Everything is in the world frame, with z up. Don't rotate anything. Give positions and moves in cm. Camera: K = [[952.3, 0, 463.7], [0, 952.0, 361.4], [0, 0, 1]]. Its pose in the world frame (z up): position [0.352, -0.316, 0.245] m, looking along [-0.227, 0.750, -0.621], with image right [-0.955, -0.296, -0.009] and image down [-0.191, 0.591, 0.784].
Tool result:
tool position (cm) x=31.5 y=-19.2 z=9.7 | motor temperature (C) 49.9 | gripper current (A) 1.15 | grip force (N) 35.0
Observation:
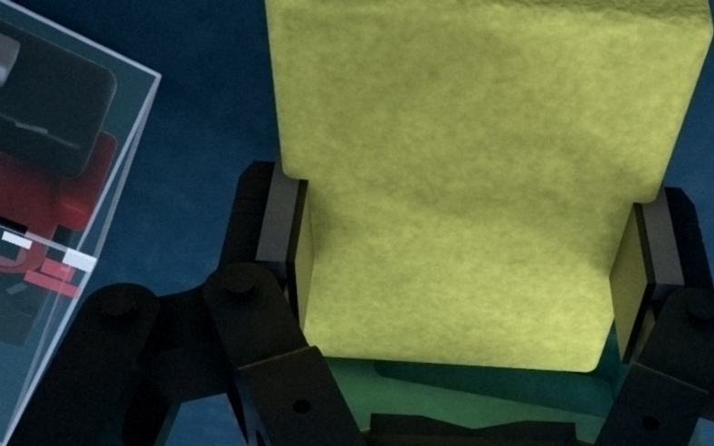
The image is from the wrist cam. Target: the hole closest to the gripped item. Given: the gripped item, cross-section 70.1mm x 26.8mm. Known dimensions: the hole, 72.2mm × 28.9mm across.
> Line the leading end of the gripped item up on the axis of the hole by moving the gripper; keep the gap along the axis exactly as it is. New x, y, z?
x=29.6 y=-19.2 z=9.6
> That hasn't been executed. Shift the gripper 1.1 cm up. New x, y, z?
x=31.5 y=-19.2 z=10.8
